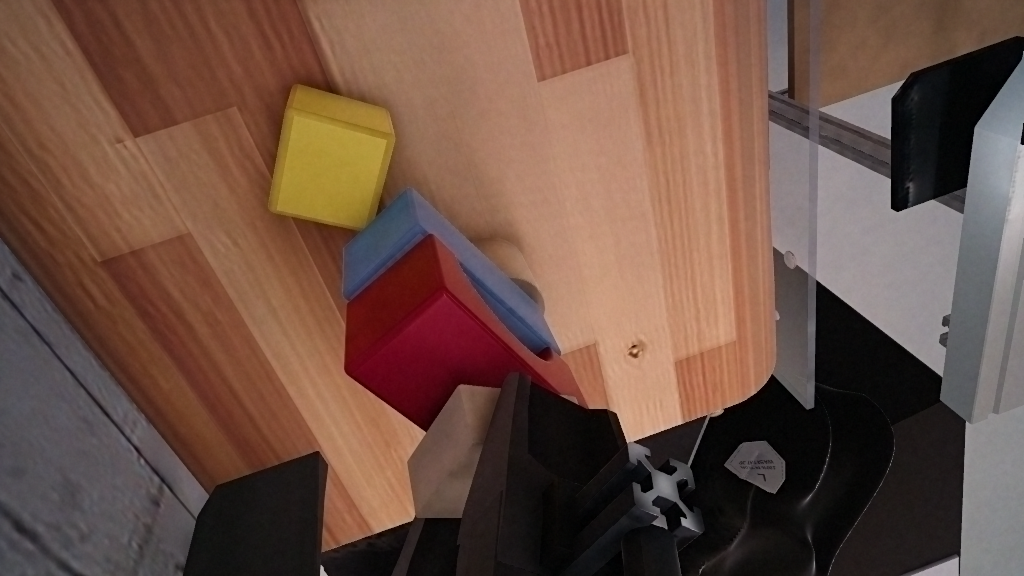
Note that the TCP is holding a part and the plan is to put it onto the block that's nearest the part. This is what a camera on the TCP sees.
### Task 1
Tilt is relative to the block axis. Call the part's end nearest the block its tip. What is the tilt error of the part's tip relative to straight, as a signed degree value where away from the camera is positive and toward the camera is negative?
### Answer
-15.4°
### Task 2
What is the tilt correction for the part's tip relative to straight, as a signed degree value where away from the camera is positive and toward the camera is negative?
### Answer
+15.4°
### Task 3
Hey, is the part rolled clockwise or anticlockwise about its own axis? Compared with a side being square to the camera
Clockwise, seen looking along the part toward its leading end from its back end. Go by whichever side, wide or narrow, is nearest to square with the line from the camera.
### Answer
Clockwise
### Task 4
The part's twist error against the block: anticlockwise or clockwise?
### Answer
The twist error is anticlockwise.
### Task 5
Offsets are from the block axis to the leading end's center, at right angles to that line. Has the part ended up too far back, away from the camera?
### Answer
Yes
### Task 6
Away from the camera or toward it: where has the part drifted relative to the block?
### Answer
Away from it
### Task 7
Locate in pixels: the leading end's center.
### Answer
(490, 428)
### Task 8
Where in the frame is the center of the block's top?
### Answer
(483, 406)
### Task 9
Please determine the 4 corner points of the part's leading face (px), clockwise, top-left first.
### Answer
(458, 382), (577, 394), (516, 465), (405, 462)
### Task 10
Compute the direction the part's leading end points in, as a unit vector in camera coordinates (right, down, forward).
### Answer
[-0.26, -0.70, 0.67]
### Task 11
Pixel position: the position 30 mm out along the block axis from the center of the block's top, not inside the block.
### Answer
(512, 508)
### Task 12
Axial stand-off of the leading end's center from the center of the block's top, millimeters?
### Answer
6.0 mm
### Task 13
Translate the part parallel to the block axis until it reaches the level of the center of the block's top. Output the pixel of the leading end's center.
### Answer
(486, 411)
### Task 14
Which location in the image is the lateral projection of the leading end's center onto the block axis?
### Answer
(488, 423)
